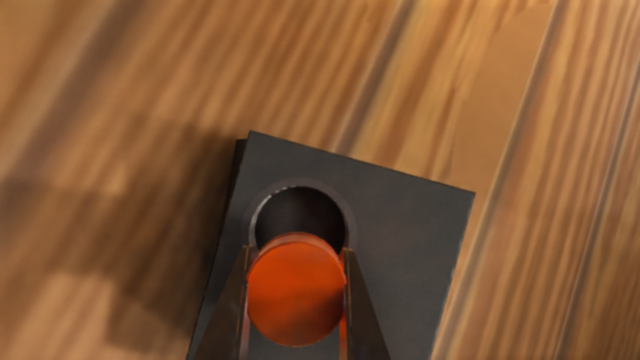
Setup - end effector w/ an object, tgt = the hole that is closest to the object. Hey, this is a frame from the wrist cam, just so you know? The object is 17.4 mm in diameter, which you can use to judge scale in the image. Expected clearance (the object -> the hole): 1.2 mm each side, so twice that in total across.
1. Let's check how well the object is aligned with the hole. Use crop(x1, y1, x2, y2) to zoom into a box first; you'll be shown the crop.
crop(150, 80, 430, 360)
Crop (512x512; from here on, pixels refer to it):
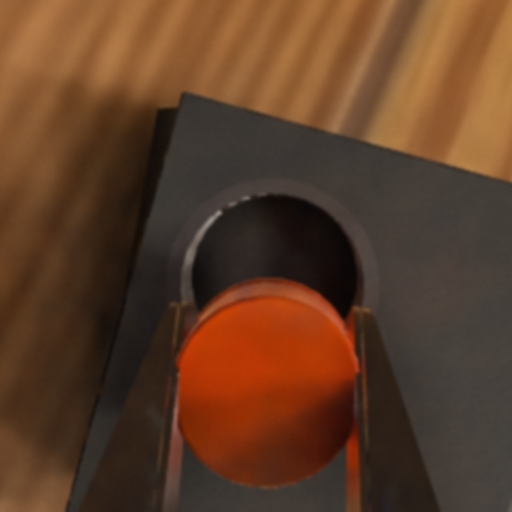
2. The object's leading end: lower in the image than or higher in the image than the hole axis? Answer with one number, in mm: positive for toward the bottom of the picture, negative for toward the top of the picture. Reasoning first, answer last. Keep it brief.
Leading end at (269, 362), hole at (272, 285)
Gap along the axis ≈ 5.3 mm
Pushed straight in, it lands at (269, 355)
Its miss has a component of 70.5 px toward the bottom of the picture
Scale that way ≈ 9.3 px/mm
Offset = 70.5 / 9.3 = 7.6 mm
Final answer: 7.6
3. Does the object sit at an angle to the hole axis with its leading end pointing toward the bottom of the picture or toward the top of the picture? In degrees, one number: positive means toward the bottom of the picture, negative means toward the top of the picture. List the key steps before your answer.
Leading end at (269, 362)
20 mm back along its center line: (267, 386)
If it were straight, that would be at (264, 392)
The difference has a component of 6.0 px toward the top of the picture
At about 11.49 px/mm, that's 6.0 / 11.49 = 0.5 mm
Its rear end leans asin(0.5 / 20) = 1° that way, so its leading end points toward the bottom of the picture
Final answer: 1
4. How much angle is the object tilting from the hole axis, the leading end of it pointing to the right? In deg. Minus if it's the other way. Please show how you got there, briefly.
Leading end at (269, 362)
20 mm back along its center line: (267, 386)
If it were straight, that would be at (264, 392)
The difference has a component of 2.6 px to the right
At about 11.47 px/mm, that's 2.6 / 11.47 = 0.2 mm
Its rear end leans asin(0.2 / 20) = 1° that way, so its leading end points to the left
Final answer: -1
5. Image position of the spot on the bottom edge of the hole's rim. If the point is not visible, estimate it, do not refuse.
(272, 377)
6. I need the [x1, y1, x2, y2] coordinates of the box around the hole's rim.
[181, 194, 363, 376]
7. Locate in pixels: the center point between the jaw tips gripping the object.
(270, 310)
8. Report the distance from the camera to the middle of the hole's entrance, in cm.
13.5 cm
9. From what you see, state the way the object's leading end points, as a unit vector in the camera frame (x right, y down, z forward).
[-0.03, 0.04, 1.00]
